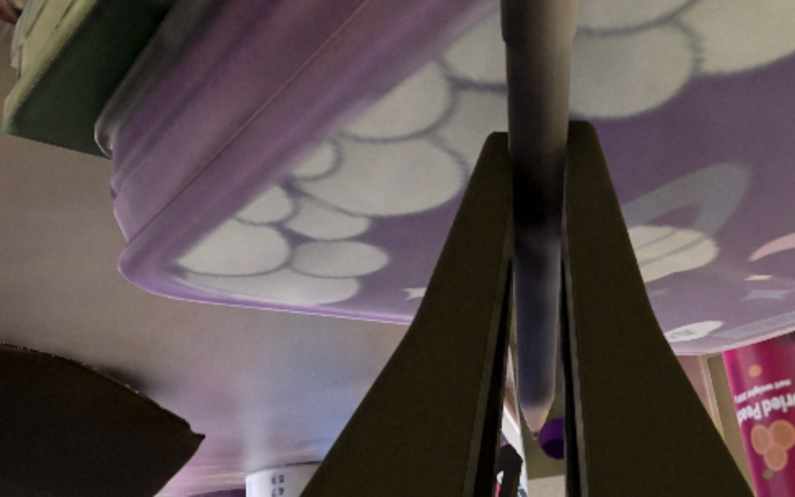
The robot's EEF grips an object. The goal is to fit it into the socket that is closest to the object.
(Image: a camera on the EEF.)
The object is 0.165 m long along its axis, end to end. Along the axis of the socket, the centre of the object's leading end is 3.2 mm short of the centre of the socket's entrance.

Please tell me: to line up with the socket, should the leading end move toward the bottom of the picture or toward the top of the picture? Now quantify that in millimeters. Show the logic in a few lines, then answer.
Leading end at [535, 437], socket at [559, 438]
Gap along the axis ≈ 3.2 mm
Pushed straight in, it lands at [535, 439]
Its miss has a component of 1.2 px toward the bottom of the picture
Scale that way ≈ 4.62 px/mm
Offset = 1.2 / 4.62 = 0.3 mm
Answer: Up, 0.3 mm
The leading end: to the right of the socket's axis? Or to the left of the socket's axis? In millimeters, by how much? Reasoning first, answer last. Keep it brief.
Leading end at [535, 437], socket at [559, 438]
Gap along the axis ≈ 3.2 mm
Pushed straight in, it lands at [535, 439]
Its miss has a component of 24.3 px to the left
Scale that way ≈ 4.56 px/mm
Offset = 24.3 / 4.56 = 5.3 mm
Answer: Left, 5.3 mm
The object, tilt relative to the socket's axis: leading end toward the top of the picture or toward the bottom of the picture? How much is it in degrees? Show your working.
Leading end at [535, 437]
50 mm back along its center line: [535, 327]
If it were straight, that would be at [535, 383]
The difference has a component of 57.4 px toward the top of the picture
At about 5.9 px/mm, that's 57.4 / 5.9 = 9.7 mm
Its rear end leans asin(9.7 / 50) = 11° that way, so its leading end points toward the bottom of the picture
Answer: Down, 11°
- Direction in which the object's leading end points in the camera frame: [0.02, 0.56, 0.83]
